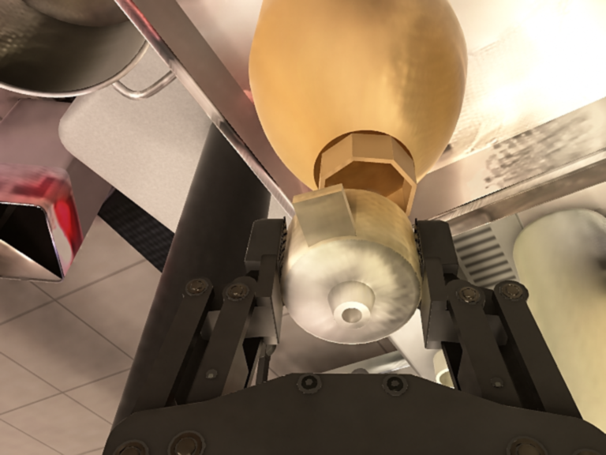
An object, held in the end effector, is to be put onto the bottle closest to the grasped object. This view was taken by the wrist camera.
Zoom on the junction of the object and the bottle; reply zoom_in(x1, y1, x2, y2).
zoom_in(200, 110, 510, 420)
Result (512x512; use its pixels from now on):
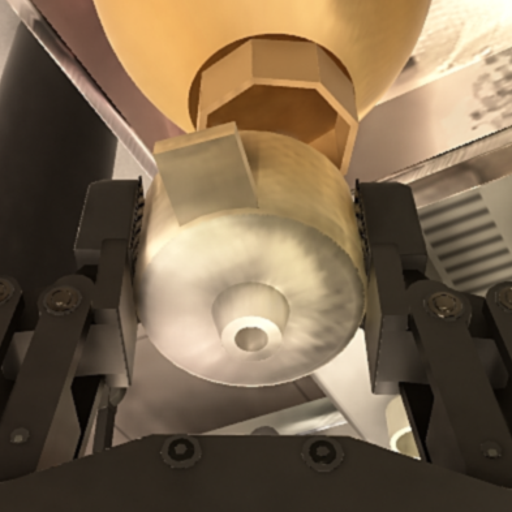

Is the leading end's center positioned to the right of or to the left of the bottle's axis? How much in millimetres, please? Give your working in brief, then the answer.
Leading end at (247, 218), bottle at (274, 143)
Gap along the axis ≈ 18.1 mm
Pushed straight on, it lands at (246, 152)
Its miss has a component of 28.6 px left
Scale that way ≈ 5.32 px/mm
Offset = 28.6 / 5.32 = 5.4 mm
Answer: Left, 5.4 mm

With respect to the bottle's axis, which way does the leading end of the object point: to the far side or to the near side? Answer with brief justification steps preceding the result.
If it were straight, the object would be seen about 44° from end-on
It's seen about 36° from end-on
Its tail end leans 44 - 36 = 8° to the near side, so its leading end points to the far side
Answer: Far side

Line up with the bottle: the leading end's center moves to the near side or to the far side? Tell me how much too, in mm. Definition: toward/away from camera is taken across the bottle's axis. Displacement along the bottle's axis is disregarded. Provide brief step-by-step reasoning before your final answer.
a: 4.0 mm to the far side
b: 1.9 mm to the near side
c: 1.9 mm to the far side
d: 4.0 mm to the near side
Leading end at (247, 218), bottle at (274, 143)
Gap along the axis ≈ 18.1 mm
Pushed straight on, it lands at (246, 152)
Its miss has a component of 7.7 px to the far side
Scale that way ≈ 4.1 px/mm
Offset = 7.7 / 4.1 = 1.9 mm
Answer: b

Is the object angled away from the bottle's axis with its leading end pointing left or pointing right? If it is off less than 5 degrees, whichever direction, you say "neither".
neither

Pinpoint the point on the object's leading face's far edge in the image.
(251, 298)

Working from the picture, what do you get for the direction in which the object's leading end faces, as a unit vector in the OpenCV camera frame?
[0.05, -0.57, 0.82]

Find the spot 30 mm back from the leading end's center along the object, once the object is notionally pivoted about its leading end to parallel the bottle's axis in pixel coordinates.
(249, 355)
